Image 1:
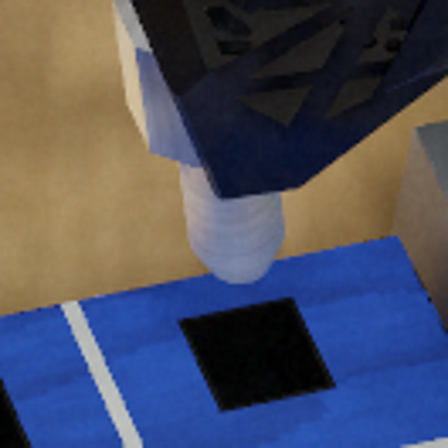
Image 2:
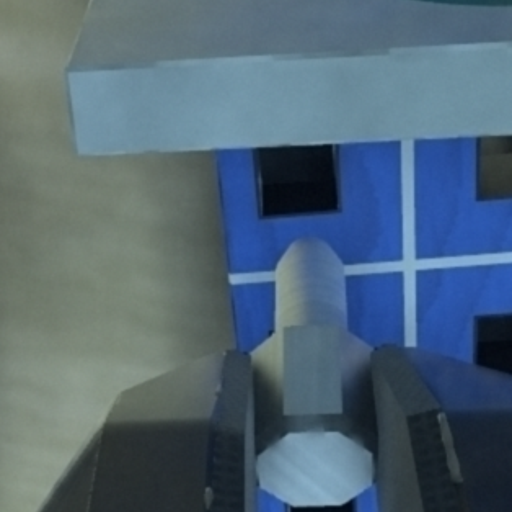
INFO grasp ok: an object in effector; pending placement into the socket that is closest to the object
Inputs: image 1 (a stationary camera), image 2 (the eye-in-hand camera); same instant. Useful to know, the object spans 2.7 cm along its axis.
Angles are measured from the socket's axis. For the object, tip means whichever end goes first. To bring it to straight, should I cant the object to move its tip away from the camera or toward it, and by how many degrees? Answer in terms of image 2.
Tip away from the camera, 12°
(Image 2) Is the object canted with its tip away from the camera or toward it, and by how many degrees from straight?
Tip toward the camera, 12°
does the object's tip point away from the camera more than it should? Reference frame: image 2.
no
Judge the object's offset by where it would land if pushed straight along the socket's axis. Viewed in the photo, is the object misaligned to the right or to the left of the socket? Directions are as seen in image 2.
Right
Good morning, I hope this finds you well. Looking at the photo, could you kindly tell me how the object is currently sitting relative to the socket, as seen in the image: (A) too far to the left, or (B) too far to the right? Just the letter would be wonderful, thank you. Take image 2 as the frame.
B
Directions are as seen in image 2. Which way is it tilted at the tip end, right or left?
right
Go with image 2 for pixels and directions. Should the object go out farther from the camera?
No
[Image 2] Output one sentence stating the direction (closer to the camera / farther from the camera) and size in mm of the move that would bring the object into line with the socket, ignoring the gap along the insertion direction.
Move it 2.8 mm closer to the camera.
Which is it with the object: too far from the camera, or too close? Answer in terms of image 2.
Too far from the camera, 2.8 mm.
